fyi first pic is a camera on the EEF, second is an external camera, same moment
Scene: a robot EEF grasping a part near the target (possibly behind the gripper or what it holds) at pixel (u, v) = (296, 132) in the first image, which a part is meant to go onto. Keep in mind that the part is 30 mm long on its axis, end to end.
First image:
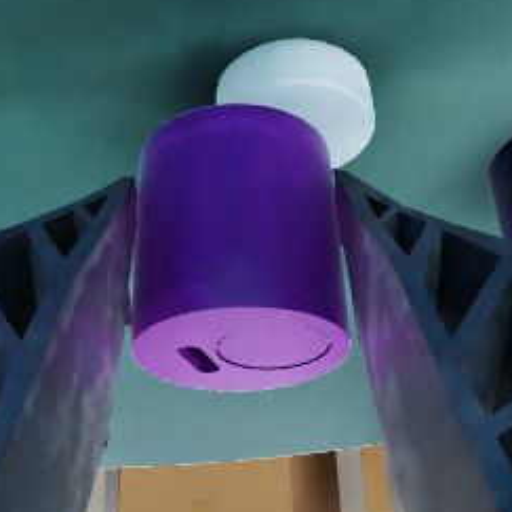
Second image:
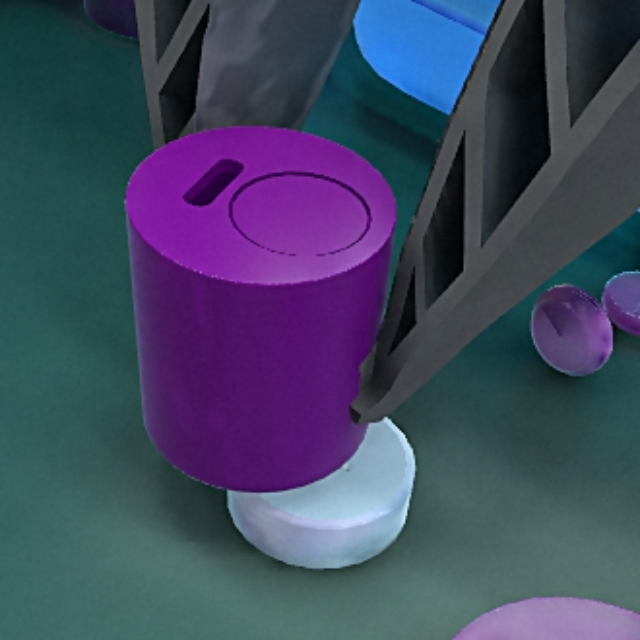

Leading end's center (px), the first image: (235, 162)
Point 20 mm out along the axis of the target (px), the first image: (306, 250)
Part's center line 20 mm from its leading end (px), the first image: (239, 284)
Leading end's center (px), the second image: (257, 409)
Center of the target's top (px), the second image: (323, 456)
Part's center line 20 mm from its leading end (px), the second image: (260, 278)
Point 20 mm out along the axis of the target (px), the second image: (337, 328)
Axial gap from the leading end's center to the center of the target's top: 3 mm
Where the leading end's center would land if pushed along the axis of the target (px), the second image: (256, 427)
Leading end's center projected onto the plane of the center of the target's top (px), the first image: (235, 145)
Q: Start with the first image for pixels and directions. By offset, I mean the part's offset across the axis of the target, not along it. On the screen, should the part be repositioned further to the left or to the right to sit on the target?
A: It should be repositioned further to the right.
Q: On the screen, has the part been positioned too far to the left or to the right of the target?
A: It has been positioned too far to the left.
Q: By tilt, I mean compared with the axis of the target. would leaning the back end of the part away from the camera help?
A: no
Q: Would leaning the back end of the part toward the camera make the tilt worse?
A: No
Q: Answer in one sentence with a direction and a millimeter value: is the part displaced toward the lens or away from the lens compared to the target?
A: It is displaced 2 mm away from the lens.
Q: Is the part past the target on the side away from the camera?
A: Yes
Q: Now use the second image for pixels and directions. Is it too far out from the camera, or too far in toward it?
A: Too far out from the camera, 4 mm.
